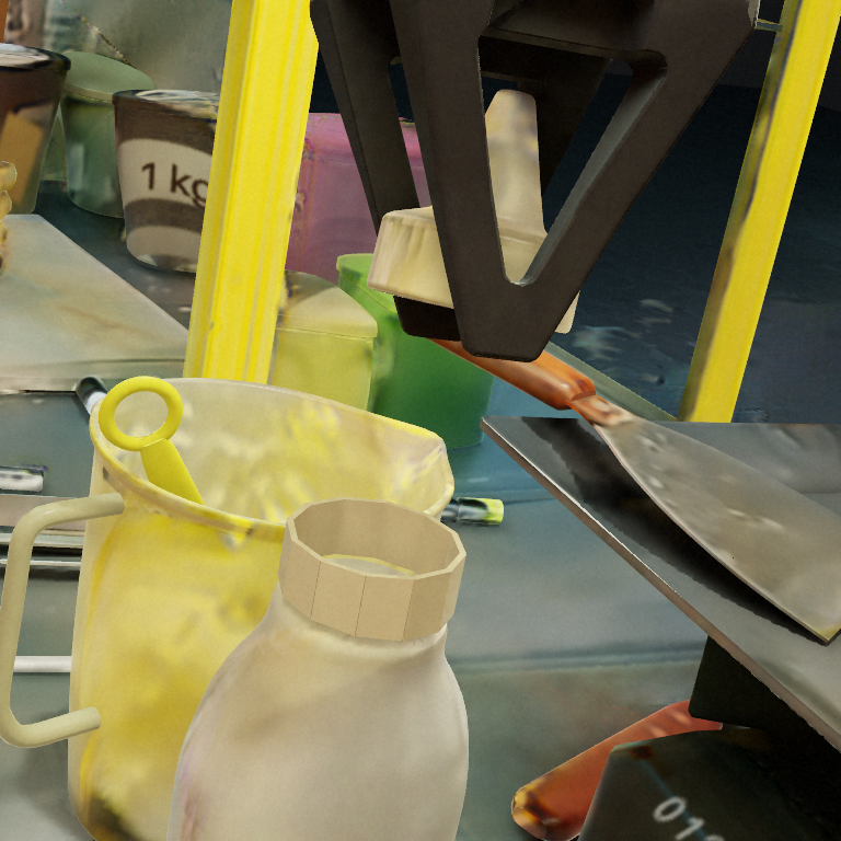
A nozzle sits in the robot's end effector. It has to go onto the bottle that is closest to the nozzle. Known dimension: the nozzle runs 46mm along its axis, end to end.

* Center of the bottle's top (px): x=376, y=536
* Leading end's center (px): x=467, y=314
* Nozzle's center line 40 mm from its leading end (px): x=505, y=122
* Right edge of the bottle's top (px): x=465, y=553
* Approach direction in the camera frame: [-0.18, 0.92, 0.35]
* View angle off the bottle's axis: 64.9°
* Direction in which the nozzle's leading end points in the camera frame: [-0.19, 0.98, 0.07]
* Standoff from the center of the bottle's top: 5.09 cm
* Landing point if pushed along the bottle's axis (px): x=423, y=534
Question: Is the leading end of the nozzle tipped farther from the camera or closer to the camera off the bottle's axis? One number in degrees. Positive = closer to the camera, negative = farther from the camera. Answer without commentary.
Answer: +16.6
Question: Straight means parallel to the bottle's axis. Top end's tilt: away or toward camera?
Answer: away
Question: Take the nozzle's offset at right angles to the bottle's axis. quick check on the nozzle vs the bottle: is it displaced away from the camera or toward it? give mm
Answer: away from the camera, 5.3 mm
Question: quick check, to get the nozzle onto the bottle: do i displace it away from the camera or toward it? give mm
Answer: toward the camera, 5.3 mm
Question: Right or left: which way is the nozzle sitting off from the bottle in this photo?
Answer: right
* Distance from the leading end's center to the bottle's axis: 1.13 cm
